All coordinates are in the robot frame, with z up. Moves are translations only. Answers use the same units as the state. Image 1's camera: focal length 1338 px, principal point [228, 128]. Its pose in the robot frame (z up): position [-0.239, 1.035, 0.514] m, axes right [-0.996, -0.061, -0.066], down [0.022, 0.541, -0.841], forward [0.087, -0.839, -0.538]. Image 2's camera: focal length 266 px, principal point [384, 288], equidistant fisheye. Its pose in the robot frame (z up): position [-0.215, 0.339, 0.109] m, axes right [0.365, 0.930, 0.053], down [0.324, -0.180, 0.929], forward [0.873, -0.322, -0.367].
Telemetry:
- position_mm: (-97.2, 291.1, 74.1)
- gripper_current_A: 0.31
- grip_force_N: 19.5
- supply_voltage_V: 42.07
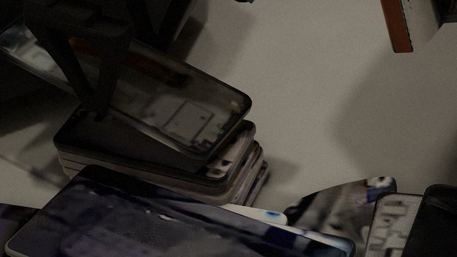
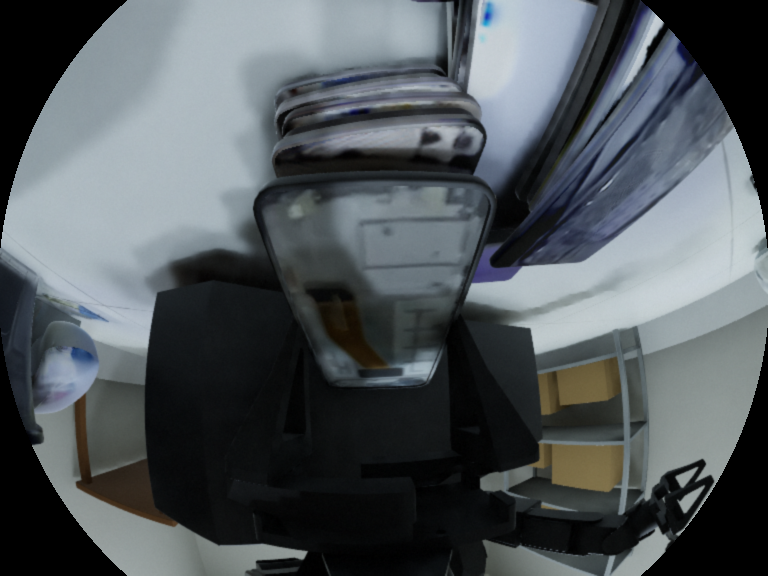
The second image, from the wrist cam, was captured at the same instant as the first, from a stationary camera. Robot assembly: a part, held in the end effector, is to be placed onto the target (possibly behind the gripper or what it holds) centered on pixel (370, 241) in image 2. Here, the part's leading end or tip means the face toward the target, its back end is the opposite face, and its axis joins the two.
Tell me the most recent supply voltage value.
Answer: 42.07 V
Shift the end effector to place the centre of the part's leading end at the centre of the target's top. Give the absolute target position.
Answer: (-117.1, 297.9, 37.7)
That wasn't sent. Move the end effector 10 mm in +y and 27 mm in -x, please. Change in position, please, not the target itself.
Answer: (-27.0, 10.0, 0.0)
